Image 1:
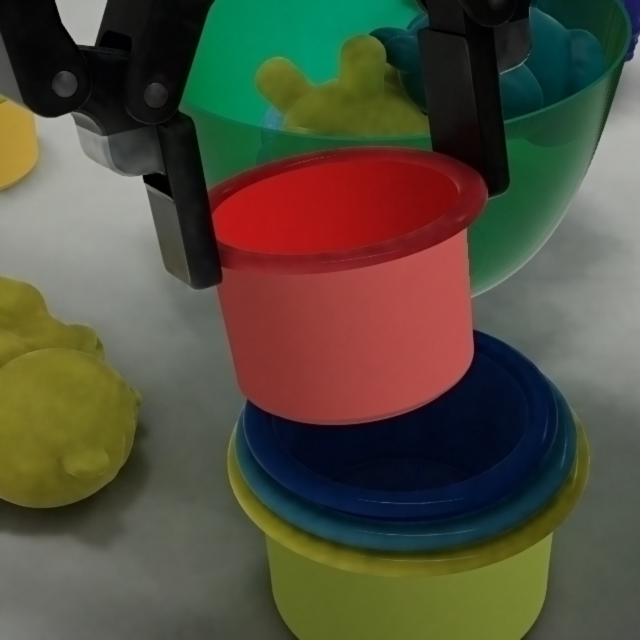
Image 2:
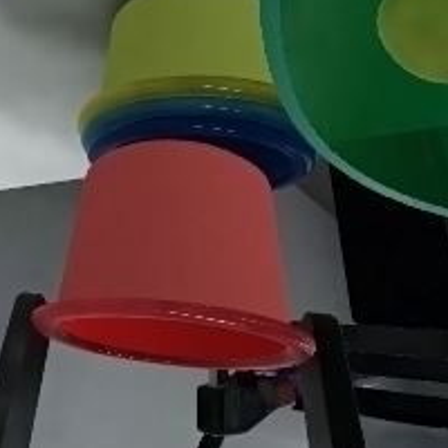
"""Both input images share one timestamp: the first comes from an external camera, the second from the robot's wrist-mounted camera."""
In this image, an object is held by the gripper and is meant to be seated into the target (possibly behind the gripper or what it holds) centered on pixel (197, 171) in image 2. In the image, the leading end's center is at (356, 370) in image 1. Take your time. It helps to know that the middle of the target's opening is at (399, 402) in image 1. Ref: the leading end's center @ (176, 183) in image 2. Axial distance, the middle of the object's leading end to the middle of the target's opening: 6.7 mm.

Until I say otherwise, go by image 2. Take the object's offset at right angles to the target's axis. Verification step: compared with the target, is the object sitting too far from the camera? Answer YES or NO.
NO
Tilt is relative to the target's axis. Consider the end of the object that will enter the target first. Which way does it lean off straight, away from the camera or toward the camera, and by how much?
Away from the camera, 10°
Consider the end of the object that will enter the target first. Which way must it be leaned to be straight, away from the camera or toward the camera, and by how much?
Toward the camera, 10°
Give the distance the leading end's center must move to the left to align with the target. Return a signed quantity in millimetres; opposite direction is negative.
-6.6
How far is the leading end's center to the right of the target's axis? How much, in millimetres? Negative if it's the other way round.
-6.6
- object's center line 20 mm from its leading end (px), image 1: (345, 294)
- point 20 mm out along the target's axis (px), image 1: (398, 333)
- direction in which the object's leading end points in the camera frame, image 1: [0.13, 0.89, 0.43]
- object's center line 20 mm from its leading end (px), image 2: (173, 248)
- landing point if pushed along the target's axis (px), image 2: (176, 161)
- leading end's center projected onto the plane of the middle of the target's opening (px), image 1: (357, 392)
